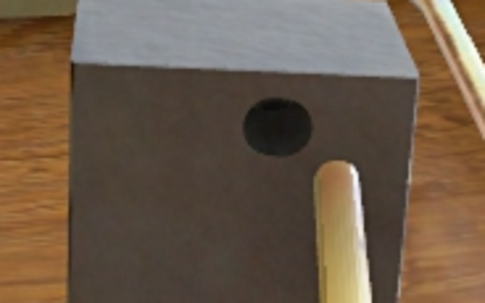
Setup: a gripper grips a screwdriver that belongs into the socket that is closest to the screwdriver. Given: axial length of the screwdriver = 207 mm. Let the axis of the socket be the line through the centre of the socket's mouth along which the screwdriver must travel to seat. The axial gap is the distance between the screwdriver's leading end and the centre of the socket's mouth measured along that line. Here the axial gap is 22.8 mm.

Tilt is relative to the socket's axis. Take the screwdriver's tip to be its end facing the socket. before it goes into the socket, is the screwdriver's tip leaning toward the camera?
yes

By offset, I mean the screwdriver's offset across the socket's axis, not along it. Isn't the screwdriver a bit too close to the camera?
Yes

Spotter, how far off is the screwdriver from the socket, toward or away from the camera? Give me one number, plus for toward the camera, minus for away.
+1.8 mm

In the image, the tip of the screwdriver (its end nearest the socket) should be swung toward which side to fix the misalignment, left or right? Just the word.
left

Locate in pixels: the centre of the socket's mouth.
(277, 127)

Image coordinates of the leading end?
(336, 178)

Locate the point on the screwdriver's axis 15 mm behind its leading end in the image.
(334, 249)

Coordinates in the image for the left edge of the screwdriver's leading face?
(314, 182)

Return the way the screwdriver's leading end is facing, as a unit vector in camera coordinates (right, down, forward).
[-0.08, -0.45, 0.89]

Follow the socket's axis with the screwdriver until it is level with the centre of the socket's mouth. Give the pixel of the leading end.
(316, 103)
